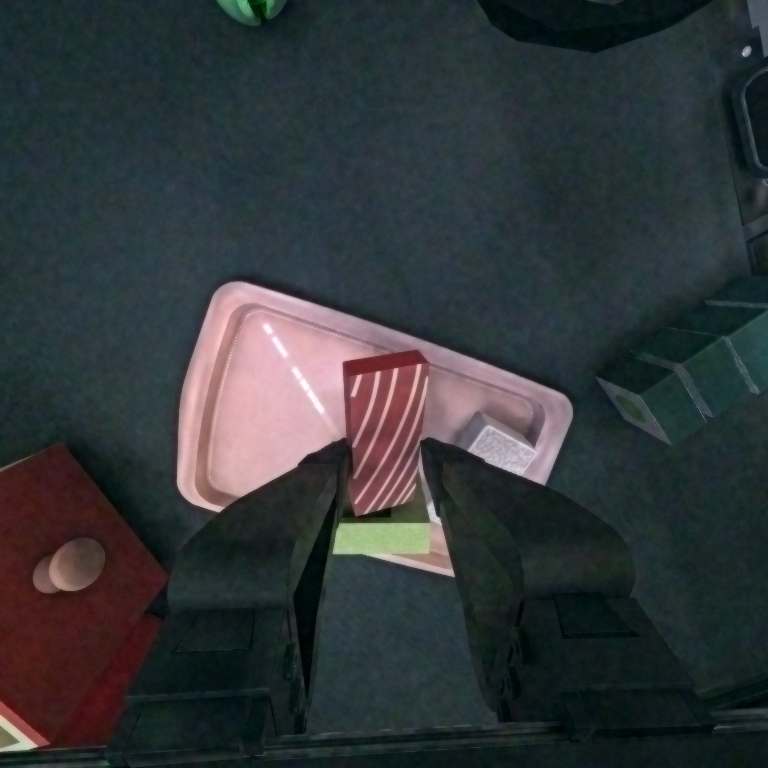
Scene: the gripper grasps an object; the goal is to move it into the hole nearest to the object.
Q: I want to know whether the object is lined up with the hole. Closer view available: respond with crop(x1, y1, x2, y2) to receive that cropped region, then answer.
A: crop(220, 290, 470, 540)
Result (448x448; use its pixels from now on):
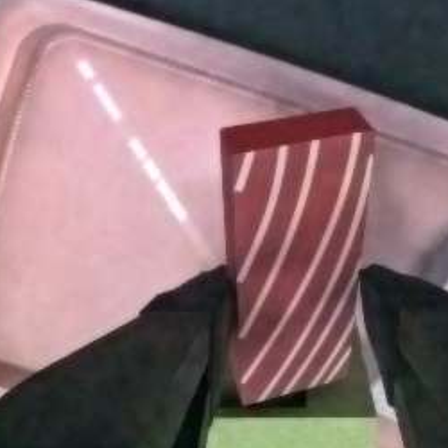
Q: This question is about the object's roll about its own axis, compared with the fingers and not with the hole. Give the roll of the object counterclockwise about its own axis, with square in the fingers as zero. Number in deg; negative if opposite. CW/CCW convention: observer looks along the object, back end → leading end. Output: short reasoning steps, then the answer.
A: Across its leading end, its midline runs from [237, 392] to [340, 363]
Square in the fingers, that would run from [235, 377] to [344, 376]
So it's rolled about 17° counterclockwise
Answer: 17
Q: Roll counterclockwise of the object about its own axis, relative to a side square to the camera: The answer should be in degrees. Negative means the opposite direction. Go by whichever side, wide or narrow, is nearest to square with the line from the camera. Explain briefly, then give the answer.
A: Across its leading end, its midline runs from [237, 392] to [340, 363]
Square to the camera, that would run from [235, 375] to [344, 379]
So it's rolled about 21° counterclockwise
Answer: 21
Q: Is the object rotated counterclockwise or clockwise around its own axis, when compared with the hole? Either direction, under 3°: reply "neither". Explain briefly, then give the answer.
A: Across its leading end, its midline runs from [237, 392] to [340, 363]
Matched to the hole, that would run from [235, 377] to [344, 377]
So it's rolled about 18° counterclockwise
Answer: counterclockwise
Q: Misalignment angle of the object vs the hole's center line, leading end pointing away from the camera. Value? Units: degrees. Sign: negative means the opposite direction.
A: 17
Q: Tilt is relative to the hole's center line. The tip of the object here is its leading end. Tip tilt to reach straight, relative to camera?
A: 17° toward the camera.
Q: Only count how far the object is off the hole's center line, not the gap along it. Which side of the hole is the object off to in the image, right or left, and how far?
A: Right, 10.3 mm
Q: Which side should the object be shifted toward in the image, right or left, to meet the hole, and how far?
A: Left, 10.3 mm
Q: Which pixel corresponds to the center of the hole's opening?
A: [249, 393]
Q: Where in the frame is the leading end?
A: [290, 377]
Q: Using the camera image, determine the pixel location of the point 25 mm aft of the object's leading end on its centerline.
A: [292, 308]
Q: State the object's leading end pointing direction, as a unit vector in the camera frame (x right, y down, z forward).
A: [-0.02, 0.82, 0.57]
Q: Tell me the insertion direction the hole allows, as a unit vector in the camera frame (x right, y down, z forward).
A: [-0.01, 0.95, 0.30]
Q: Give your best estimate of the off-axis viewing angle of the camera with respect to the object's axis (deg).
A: 36
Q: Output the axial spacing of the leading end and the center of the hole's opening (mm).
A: 3.3
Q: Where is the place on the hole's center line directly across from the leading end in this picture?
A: [248, 382]
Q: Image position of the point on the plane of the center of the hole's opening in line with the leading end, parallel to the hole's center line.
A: [290, 388]
